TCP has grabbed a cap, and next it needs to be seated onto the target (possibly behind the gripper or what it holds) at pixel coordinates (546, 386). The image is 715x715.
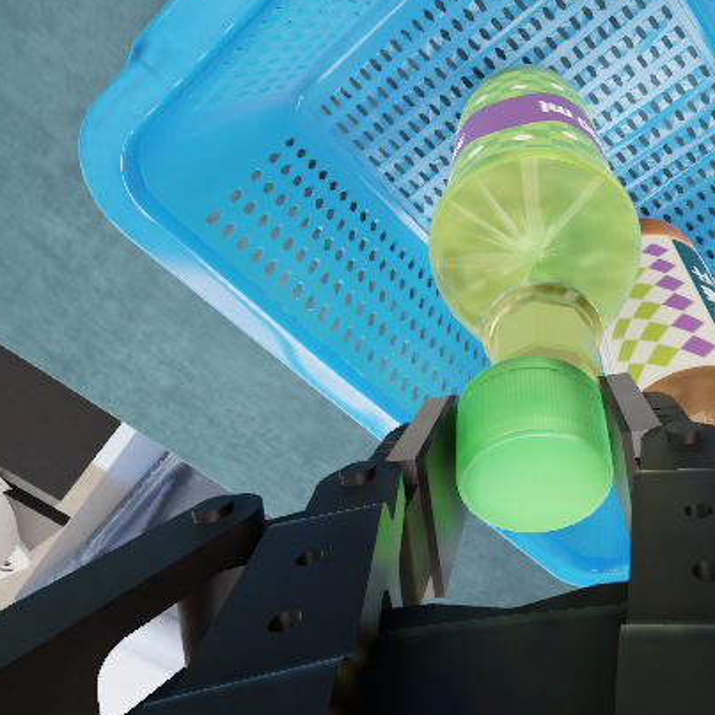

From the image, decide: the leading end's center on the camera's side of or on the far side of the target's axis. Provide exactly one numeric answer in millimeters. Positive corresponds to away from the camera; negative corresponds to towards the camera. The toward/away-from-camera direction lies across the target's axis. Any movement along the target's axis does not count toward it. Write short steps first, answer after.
Leading end at [530, 411], target at [546, 386]
Gap along the axis ≈ 6.6 mm
Pushed straight on, it lands at [529, 389]
Its miss has a component of 2.4 px away from the camera
Scale that way ≈ 3.45 px/mm
Offset = 2.4 / 3.45 = 0.7 mm
Answer: 0.7
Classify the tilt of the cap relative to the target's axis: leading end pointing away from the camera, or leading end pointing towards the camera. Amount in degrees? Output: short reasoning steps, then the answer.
Leading end at [530, 411]
10 mm back along its center line: [533, 449]
If it were straight, that would be at [532, 448]
The difference has a component of 0.6 px away from the camera
At about 3.65 px/mm, that's 0.6 / 3.65 = 0.2 mm
Its rear end leans asin(0.2 / 10) = 1° that way, so its leading end points towards the camera
Answer: 1° towards
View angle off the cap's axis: 46°
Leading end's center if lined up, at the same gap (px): [548, 407]
